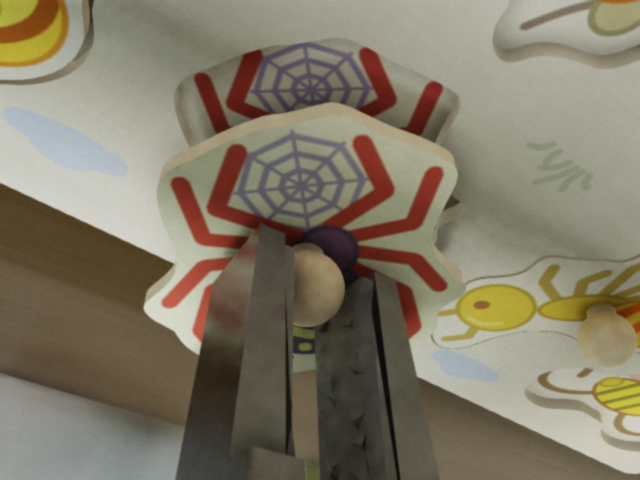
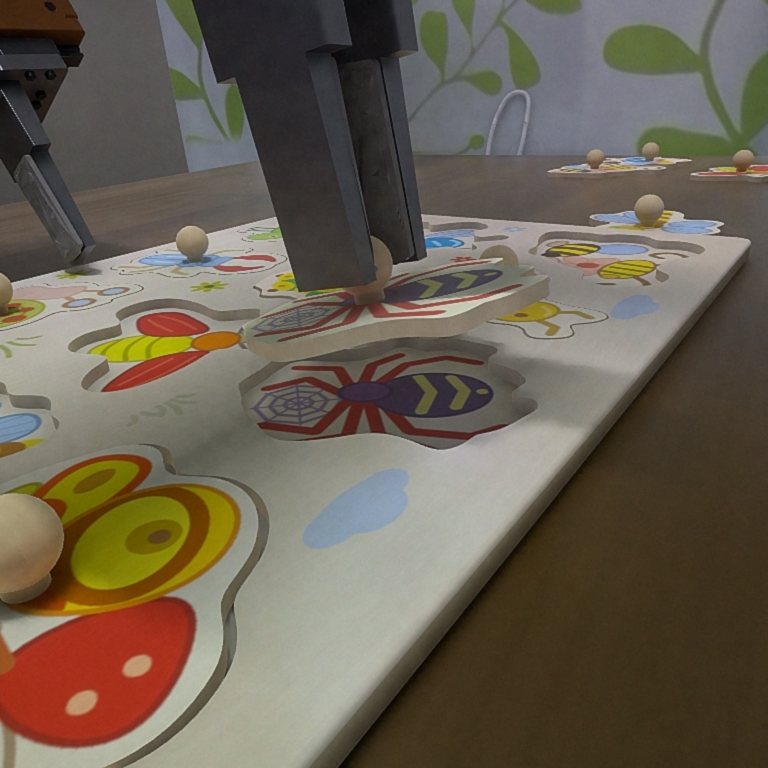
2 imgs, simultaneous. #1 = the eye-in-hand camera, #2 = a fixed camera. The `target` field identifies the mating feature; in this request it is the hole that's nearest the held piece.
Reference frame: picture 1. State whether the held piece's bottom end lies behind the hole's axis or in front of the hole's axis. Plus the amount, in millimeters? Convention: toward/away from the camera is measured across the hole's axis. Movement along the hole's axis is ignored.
behind, 2 mm
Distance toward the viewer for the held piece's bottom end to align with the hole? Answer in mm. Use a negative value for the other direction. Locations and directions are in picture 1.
2
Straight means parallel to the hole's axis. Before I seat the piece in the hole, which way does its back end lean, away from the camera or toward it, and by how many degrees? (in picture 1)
Toward the camera, by 10 degrees.
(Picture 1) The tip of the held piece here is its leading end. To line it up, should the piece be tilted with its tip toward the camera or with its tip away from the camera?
Tilt it 10° with its tip toward the camera.
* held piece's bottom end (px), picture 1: (302, 258)
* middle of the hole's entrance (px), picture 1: (309, 180)
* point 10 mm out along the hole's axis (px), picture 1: (304, 221)
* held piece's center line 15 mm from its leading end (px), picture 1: (303, 324)
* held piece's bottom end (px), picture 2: (393, 312)
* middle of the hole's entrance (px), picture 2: (385, 384)
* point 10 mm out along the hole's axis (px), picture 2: (382, 342)
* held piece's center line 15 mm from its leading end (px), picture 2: (377, 241)
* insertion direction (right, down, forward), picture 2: [0.05, 0.91, 0.41]
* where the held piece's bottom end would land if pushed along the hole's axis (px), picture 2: (396, 383)
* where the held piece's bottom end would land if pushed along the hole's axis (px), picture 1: (310, 189)
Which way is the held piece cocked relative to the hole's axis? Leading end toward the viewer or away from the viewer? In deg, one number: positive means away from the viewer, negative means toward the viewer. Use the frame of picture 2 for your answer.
-6
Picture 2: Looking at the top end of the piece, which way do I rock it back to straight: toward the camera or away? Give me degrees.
Toward the camera, 6°
